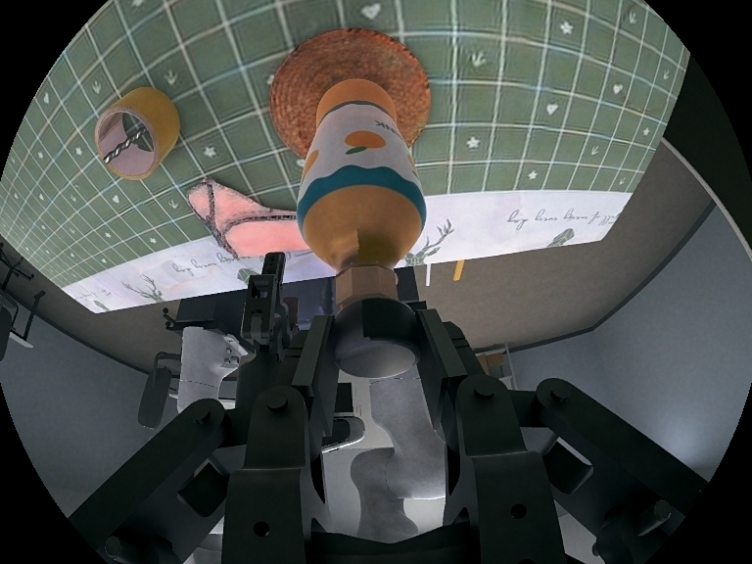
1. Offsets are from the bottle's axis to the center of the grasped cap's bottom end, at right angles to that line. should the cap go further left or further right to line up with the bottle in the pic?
further left
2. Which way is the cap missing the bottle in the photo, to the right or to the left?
It's missing it to the right.
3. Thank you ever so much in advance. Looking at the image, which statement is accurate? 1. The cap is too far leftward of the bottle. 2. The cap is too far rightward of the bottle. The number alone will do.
2
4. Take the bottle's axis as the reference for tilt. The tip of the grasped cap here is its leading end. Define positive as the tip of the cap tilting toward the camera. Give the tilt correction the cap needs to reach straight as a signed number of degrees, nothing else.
13
